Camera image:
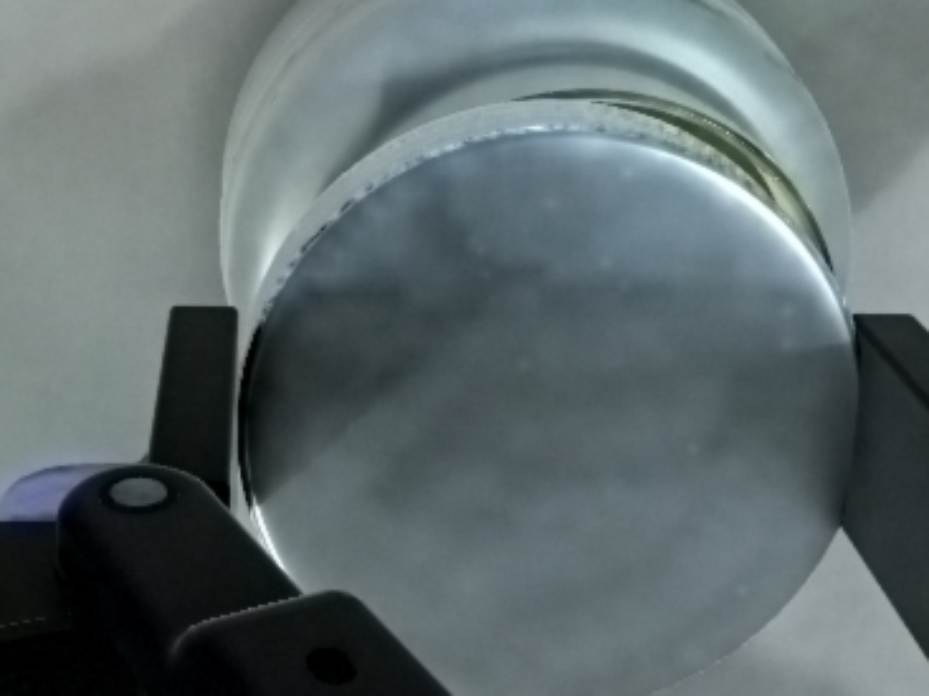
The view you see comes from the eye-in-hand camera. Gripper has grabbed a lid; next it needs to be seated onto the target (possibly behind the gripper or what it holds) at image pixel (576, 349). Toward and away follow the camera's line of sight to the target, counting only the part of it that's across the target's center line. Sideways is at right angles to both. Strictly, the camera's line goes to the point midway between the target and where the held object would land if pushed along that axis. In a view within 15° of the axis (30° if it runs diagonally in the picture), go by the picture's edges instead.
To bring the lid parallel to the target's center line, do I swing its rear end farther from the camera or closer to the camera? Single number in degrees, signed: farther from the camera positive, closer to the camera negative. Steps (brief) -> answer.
Leading end at [536, 389]
10 mm back along its center line: [550, 425]
If it were straight, that would be at [551, 431]
The difference has a component of 6.0 px closer to the camera
At about 8.81 px/mm, that's 6.0 / 8.81 = 0.7 mm
Its rear end leans asin(0.7 / 10) = 4° that way, so its leading end points farther from the camera
Final answer: 4
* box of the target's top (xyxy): [308, 88, 837, 582]
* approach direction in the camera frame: [-0.04, -0.31, 0.95]
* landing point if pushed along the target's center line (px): [528, 369]
